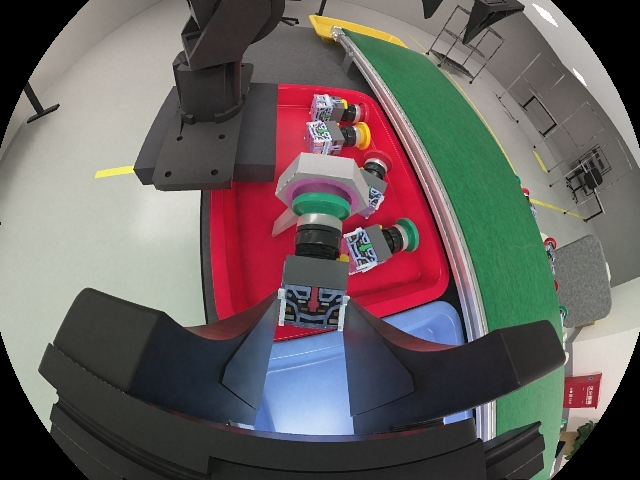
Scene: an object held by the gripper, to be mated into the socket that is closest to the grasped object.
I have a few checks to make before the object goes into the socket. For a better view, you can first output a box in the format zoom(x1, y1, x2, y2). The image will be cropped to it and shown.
zoom(210, 150, 430, 370)
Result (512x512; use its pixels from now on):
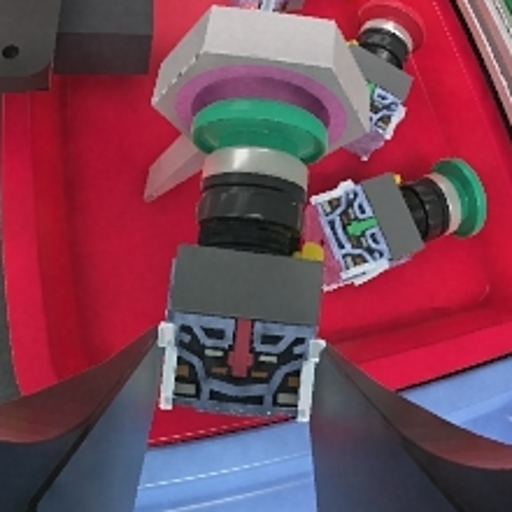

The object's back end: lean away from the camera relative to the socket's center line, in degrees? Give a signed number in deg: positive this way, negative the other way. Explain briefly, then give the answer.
If it were straight, the object would be seen about 58° from end-on
It's seen about 66° from end-on
Its back end leans 66 - 58 = 8° farther from the camera, so its leading end points closer to the camera
So: 8

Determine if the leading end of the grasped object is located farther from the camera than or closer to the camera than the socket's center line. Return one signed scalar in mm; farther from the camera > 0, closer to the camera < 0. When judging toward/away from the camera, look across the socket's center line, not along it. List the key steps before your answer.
Leading end at (261, 121), socket at (260, 118)
Gap along the axis ≈ 3.1 mm
Pushed straight in, it lands at (262, 112)
Its miss has a component of 6.1 px closer to the camera
Scale that way ≈ 1.84 px/mm
Offset = 6.1 / 1.84 = 3.3 mm
So: -3.3
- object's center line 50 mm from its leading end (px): (242, 295)
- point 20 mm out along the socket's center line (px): (252, 178)
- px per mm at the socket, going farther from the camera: 1.8
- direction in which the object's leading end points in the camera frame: [0.10, -0.96, 0.25]
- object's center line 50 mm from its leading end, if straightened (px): (240, 290)
